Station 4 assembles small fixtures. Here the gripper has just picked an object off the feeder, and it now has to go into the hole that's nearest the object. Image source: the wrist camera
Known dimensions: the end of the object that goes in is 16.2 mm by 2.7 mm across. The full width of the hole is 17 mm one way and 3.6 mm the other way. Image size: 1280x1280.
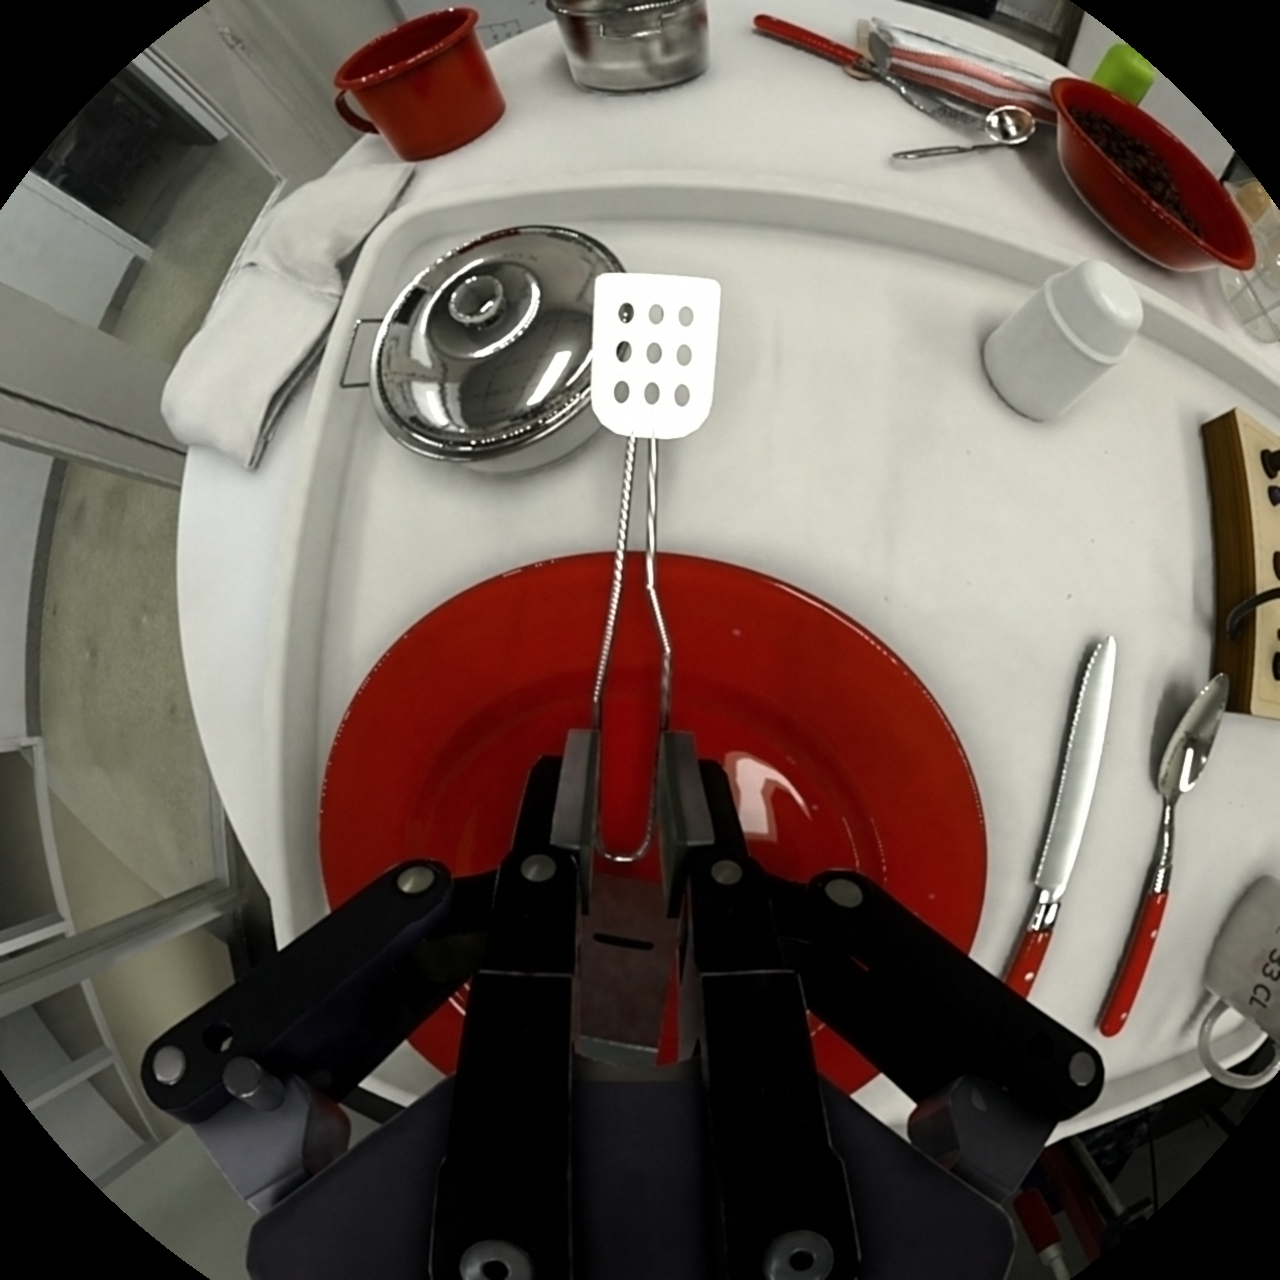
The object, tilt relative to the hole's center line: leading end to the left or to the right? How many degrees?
0 degrees
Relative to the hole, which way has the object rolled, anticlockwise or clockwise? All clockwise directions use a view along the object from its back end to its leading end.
anticlockwise
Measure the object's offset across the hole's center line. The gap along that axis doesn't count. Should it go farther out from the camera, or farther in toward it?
Farther in toward the camera, 8.1 mm.
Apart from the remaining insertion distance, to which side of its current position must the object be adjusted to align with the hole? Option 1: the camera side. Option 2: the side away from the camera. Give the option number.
1
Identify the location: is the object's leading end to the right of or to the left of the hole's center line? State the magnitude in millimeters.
2.4 mm left
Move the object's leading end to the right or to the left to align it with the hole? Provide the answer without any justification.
right
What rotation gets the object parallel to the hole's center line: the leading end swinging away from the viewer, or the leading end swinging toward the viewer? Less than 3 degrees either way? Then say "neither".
neither
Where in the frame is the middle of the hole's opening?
(623, 942)
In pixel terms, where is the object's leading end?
(620, 861)
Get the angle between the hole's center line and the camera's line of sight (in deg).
41
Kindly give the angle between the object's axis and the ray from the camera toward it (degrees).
51
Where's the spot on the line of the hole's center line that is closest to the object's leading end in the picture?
(628, 882)
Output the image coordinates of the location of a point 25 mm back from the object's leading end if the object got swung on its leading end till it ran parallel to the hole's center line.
(627, 781)
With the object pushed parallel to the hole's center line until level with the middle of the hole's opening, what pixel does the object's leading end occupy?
(616, 920)
